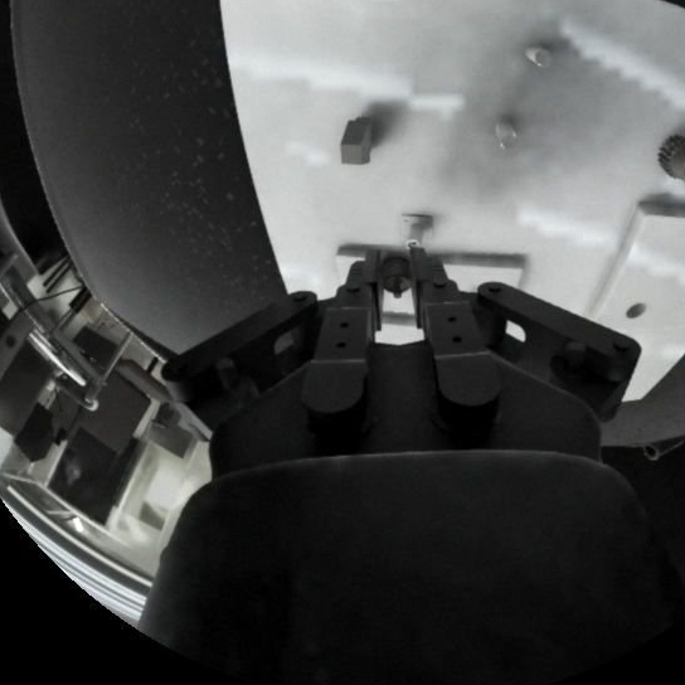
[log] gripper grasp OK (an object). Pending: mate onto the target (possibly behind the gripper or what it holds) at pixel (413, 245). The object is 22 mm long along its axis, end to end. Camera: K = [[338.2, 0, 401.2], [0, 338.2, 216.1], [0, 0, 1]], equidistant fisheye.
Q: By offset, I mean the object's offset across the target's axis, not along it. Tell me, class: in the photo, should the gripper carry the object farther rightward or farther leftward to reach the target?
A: It should carry it farther rightward.
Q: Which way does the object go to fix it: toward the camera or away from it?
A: Away from the camera, 4 mm.
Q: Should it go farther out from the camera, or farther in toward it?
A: Farther out from the camera, 4 mm.
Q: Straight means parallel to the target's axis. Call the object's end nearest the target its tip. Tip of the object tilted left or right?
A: Left
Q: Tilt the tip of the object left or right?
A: Right
